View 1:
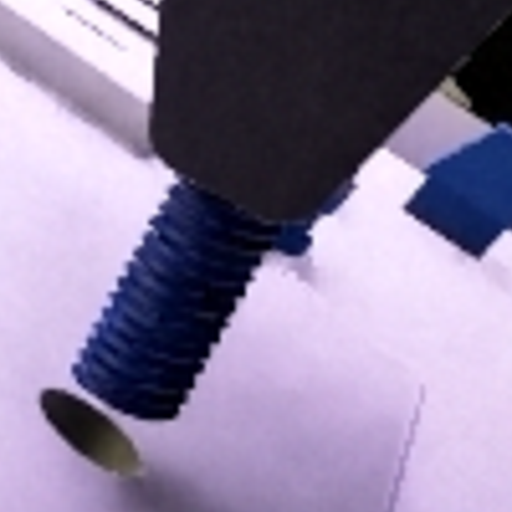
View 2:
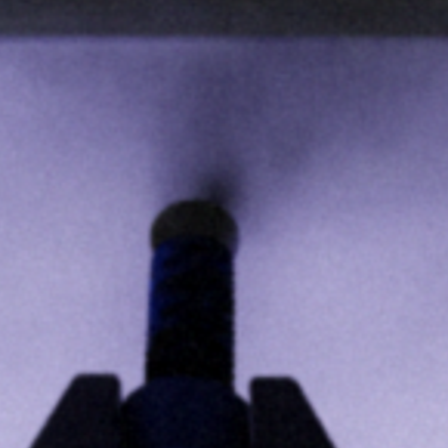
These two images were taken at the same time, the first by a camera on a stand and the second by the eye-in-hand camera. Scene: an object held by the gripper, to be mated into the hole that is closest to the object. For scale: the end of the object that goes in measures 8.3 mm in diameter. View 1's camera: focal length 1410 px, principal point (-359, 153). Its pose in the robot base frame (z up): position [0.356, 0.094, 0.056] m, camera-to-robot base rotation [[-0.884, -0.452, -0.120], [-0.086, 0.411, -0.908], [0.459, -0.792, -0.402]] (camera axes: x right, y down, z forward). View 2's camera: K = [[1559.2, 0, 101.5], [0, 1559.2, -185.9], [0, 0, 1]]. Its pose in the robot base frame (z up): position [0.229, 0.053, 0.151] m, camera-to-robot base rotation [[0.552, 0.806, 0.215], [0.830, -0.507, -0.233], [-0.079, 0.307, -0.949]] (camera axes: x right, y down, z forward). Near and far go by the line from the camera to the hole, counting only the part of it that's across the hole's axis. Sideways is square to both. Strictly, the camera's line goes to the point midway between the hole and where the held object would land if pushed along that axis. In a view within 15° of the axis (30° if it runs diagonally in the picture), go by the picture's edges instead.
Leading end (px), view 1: (122, 393)
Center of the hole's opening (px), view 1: (91, 430)
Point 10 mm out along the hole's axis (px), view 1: (171, 333)
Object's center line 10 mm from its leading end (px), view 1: (184, 280)
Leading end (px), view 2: (192, 260)
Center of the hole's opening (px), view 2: (194, 239)
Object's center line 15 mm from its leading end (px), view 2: (187, 377)
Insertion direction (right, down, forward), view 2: [0.08, -0.31, 0.95]
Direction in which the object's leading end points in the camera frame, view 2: [0.08, -0.46, 0.89]
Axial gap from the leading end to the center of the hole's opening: 3.9 mm
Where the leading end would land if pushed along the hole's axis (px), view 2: (193, 239)
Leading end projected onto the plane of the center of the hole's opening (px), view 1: (92, 430)
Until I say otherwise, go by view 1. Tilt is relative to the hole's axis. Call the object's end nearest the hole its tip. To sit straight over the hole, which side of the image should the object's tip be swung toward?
Left
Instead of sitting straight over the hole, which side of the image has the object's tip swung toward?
Right
